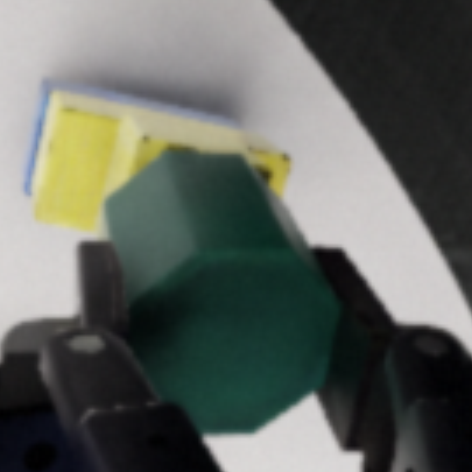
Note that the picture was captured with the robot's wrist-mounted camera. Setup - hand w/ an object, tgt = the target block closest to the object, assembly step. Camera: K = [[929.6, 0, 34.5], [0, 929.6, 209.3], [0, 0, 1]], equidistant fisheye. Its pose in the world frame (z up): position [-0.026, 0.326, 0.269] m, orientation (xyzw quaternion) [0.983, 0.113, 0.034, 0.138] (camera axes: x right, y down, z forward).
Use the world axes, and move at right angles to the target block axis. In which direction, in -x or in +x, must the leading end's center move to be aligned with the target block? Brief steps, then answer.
Move right ≈ 2.0 mm, along [0.97, 0.23, 0.00]
Move down in the image ≈ -0.4 mm, along [0.23, -0.97, 0.00]
x: 2.0 × 0.97 + -0.4 × 0.23 = 1.8 mm
Answer: +x
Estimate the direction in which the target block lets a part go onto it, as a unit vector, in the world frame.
[0.00, 0.00, -1.00]
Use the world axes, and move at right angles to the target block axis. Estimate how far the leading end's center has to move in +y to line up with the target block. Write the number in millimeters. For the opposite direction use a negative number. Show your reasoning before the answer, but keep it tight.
Move right ≈ 2.0 mm, along [0.97, 0.23, 0.00]
Move down in the image ≈ -0.4 mm, along [0.23, -0.97, 0.00]
y: 2.0 × 0.23 + -0.4 × -0.97 = 0.8 mm
Answer: 0.8
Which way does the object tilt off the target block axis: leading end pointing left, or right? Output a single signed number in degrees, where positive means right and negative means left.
2
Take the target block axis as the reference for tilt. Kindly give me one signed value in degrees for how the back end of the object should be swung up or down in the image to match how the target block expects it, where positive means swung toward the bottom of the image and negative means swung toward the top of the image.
-10°
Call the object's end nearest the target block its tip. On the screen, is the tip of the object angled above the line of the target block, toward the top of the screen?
Yes
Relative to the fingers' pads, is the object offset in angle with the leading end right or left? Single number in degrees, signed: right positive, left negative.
-1
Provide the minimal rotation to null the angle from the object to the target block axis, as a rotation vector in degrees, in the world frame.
[-10, -1, 0]
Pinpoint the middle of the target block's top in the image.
(189, 218)
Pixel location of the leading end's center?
(190, 236)
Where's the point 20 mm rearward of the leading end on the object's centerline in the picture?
(207, 287)
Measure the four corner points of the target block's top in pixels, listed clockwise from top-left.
(139, 134), (276, 167), (236, 297), (102, 269)
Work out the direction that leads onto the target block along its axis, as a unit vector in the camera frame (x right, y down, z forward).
[-0.04, -0.28, 0.96]
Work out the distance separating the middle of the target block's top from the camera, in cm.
19.8 cm
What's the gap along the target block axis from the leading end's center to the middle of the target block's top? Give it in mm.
11.0 mm
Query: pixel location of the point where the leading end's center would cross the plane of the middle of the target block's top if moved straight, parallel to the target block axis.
(180, 220)
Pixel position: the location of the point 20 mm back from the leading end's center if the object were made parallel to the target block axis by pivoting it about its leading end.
(212, 270)
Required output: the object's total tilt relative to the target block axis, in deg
10
